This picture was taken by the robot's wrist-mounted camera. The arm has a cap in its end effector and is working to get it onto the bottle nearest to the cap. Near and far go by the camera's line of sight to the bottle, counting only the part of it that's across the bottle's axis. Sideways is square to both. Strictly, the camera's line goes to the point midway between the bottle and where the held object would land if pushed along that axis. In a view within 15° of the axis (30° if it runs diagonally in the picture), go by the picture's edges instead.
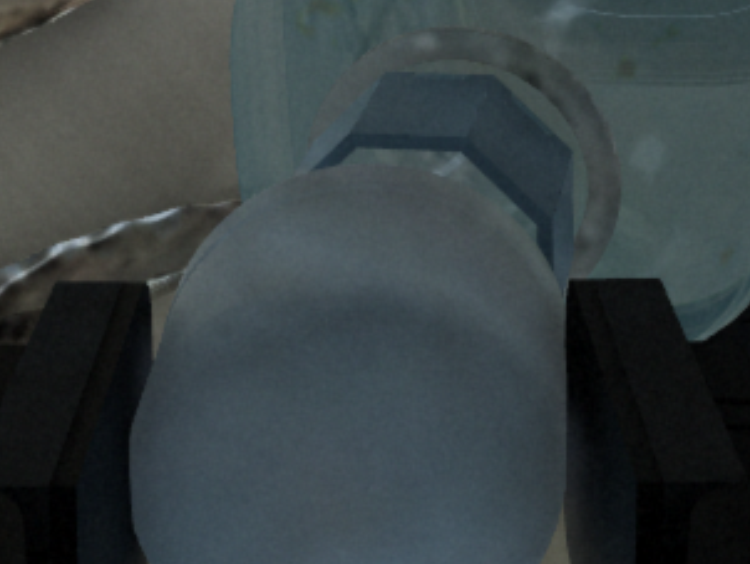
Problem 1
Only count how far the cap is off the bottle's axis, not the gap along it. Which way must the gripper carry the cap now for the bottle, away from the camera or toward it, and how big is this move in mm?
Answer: Away from the camera, 3.1 mm.
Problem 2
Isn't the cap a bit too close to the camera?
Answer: Yes
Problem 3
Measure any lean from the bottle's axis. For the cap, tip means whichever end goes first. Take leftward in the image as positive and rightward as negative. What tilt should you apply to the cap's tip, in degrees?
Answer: -12°
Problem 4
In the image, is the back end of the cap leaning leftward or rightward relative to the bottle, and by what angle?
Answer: Rightward, 12°
